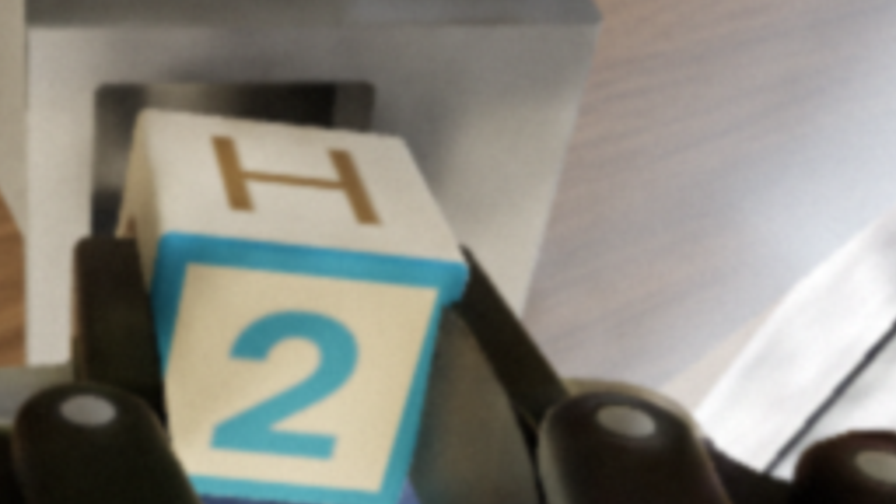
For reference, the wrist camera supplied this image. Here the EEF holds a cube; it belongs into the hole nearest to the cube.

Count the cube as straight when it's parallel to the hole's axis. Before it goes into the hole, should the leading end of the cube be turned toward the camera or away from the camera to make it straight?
toward
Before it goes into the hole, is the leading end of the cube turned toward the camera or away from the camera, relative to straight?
away
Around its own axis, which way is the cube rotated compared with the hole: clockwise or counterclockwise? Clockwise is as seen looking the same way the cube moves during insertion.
Clockwise
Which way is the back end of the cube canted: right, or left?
It's canted right.
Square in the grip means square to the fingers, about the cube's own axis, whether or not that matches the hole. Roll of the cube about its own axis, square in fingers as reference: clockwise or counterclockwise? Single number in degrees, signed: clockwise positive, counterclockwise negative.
5
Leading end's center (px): [245, 238]
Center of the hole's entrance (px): [225, 195]
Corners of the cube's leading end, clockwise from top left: [137, 103], [405, 133], [344, 360], [97, 336]
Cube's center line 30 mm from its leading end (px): [285, 380]
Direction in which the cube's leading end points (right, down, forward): [-0.02, -0.50, 0.86]
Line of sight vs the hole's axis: 38°
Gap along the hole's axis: 9.2 mm
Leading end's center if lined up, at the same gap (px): [233, 243]
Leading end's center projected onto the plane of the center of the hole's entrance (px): [236, 190]
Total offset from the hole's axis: 1.6 mm
